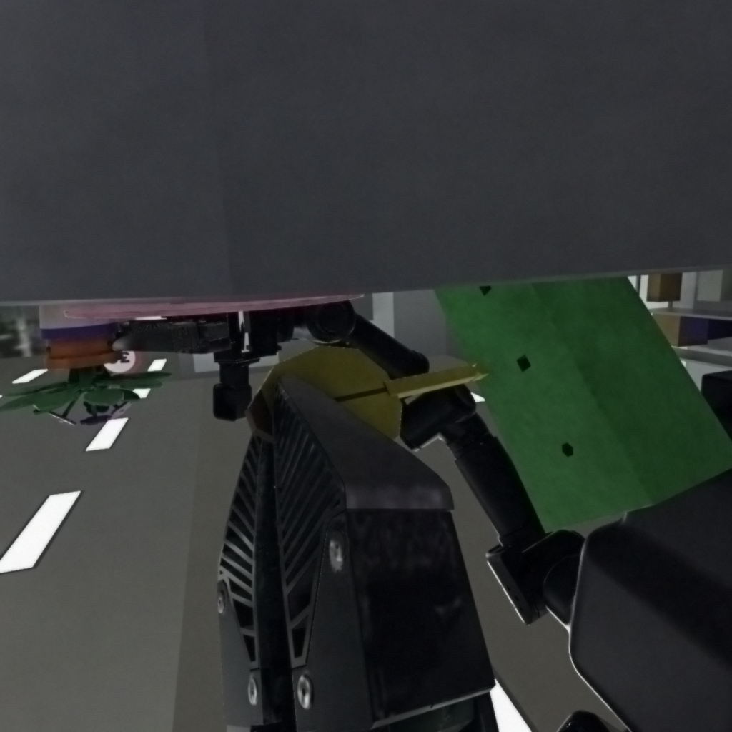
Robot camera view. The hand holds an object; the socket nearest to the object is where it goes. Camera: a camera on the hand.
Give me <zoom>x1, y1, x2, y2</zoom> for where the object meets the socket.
<zoom>390, 260, 590, 460</zoom>
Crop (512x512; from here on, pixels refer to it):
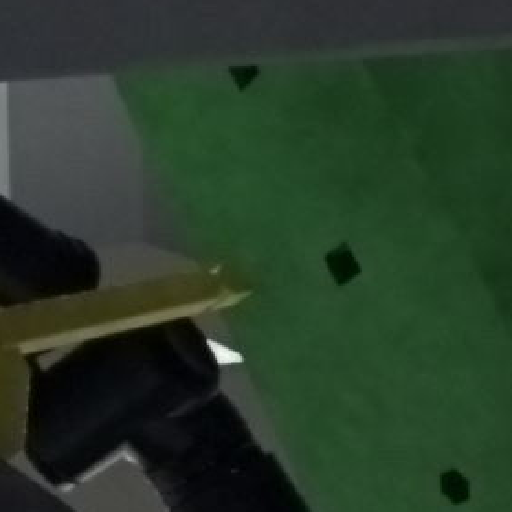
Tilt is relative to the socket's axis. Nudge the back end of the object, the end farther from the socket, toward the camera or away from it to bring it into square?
Away from it
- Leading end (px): [235, 283]
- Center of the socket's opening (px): [342, 264]
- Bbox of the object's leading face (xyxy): [215, 261, 255, 306]
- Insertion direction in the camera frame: [0.87, -0.14, 0.48]
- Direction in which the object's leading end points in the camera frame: [0.74, -0.12, 0.67]
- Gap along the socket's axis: 22.3 mm
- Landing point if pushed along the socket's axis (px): [341, 263]
